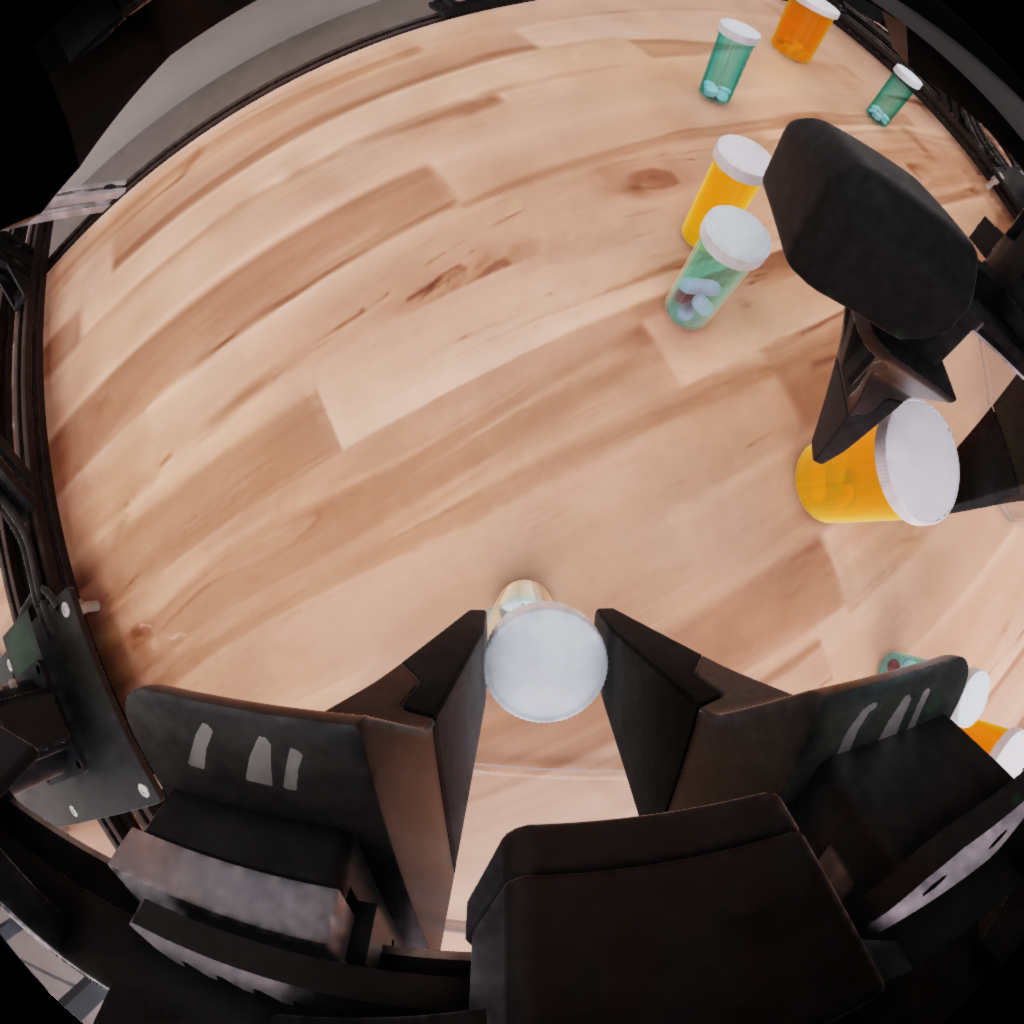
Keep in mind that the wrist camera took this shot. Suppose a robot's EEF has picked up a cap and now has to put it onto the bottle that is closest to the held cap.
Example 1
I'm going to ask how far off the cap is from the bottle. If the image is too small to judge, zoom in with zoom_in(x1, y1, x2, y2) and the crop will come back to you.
zoom_in(440, 500, 670, 730)
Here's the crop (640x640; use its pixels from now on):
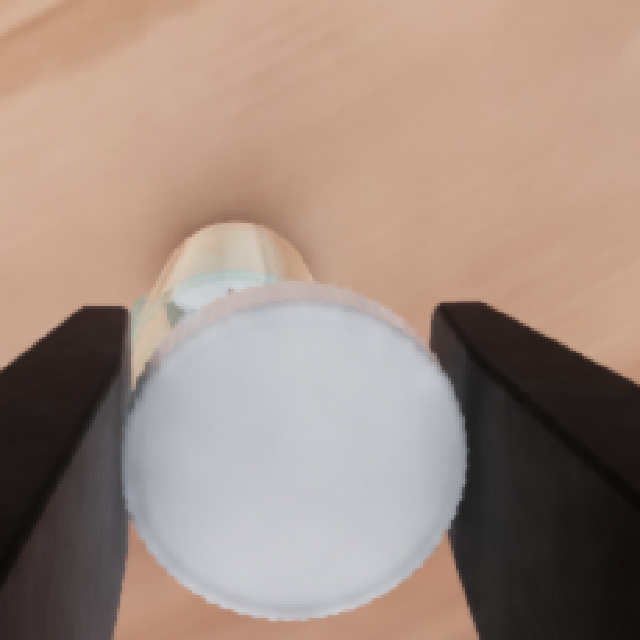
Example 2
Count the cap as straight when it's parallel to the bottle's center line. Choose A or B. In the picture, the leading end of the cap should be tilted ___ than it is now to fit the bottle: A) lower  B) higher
A
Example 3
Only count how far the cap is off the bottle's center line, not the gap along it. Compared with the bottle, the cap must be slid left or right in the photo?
Left
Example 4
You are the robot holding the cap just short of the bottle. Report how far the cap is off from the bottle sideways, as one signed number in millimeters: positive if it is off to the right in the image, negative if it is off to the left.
+4.5 mm
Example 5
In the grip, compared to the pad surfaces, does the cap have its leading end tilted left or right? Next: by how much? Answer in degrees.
right, 2°
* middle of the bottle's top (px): (234, 385)
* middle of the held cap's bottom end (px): (290, 439)
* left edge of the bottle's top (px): (117, 384)
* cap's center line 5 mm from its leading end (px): (294, 461)
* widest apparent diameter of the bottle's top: 233 px
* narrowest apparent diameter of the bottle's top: 223 px
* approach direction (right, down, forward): [0.03, 0.06, 1.00]
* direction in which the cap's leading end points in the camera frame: [0.01, -0.02, 1.00]
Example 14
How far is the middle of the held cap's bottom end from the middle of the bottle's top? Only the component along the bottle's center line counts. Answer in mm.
Unclear when looking along the axis: probably 20 to 34 mm. A side view would help.
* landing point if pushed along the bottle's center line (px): (280, 378)
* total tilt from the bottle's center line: 5°
